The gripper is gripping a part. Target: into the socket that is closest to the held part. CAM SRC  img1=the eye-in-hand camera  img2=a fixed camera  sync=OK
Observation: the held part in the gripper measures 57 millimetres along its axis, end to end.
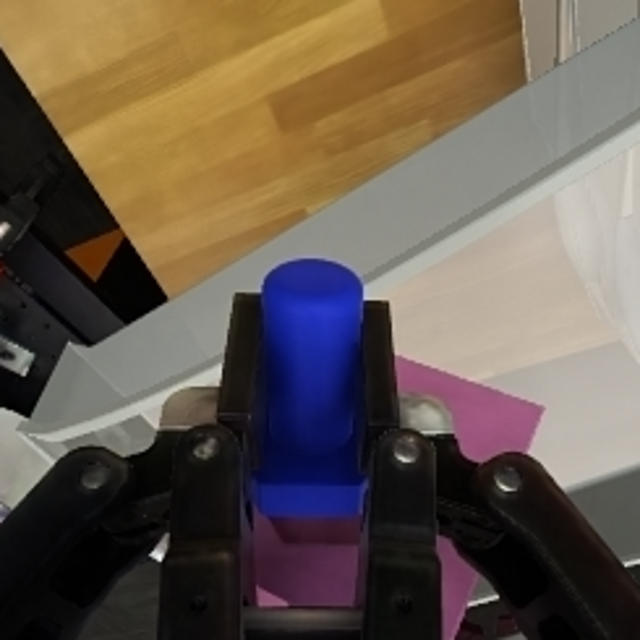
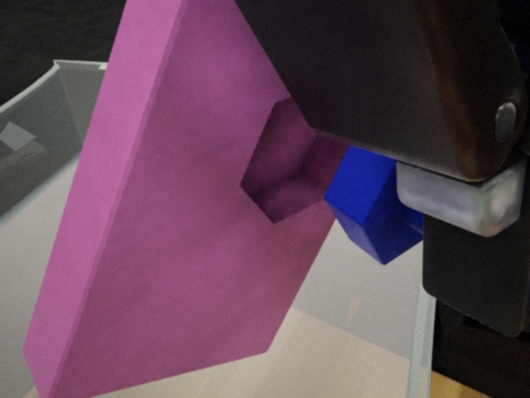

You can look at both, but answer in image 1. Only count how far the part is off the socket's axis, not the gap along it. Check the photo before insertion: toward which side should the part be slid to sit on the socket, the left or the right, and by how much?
The right, 4.7 mm
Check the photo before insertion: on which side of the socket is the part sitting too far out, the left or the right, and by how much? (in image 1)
The left, 4.7 mm
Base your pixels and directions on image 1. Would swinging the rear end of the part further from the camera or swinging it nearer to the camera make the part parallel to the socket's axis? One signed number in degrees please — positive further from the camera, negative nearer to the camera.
0
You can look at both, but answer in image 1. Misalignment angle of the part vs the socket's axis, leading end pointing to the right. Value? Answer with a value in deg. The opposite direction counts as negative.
0
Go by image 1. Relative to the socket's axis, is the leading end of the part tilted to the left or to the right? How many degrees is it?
0°
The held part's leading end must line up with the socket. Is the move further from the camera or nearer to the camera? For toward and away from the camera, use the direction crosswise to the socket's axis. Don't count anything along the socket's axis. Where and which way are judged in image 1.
Further
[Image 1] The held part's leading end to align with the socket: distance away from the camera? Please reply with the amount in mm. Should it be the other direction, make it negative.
10.9
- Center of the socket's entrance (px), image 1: [324, 490]
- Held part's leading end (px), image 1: [310, 458]
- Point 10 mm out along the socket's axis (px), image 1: [325, 471]
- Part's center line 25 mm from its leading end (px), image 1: [311, 392]
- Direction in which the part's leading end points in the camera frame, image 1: [-0.05, 0.71, 0.71]
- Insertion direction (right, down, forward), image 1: [-0.05, 0.70, 0.71]
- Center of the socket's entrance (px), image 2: [306, 155]
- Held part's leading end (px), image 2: [392, 161]
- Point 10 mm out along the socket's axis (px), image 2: [328, 170]
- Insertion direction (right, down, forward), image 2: [-0.60, -0.50, 0.63]
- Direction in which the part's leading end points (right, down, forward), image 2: [-0.60, -0.50, 0.62]
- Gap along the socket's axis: 28.1 mm
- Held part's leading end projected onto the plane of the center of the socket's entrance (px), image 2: [320, 120]
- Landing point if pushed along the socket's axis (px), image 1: [309, 515]
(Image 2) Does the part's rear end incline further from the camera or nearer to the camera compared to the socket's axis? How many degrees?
0°
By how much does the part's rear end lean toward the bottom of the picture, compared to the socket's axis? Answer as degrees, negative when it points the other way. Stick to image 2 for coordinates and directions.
0
